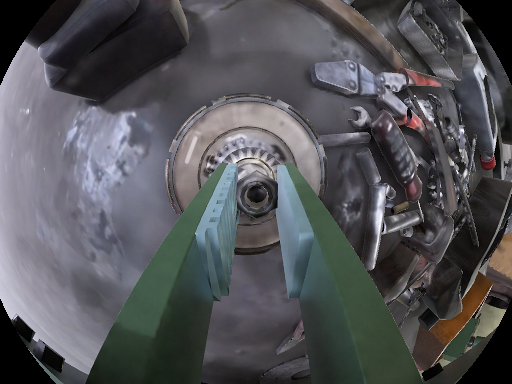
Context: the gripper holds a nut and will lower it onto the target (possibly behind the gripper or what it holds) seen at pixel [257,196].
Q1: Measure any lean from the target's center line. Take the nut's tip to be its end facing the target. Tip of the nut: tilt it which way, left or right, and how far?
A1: 7° to the left

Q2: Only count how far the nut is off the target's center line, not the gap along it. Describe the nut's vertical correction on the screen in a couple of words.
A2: Move it down

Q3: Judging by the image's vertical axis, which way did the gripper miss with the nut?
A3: Up

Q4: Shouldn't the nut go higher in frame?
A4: No
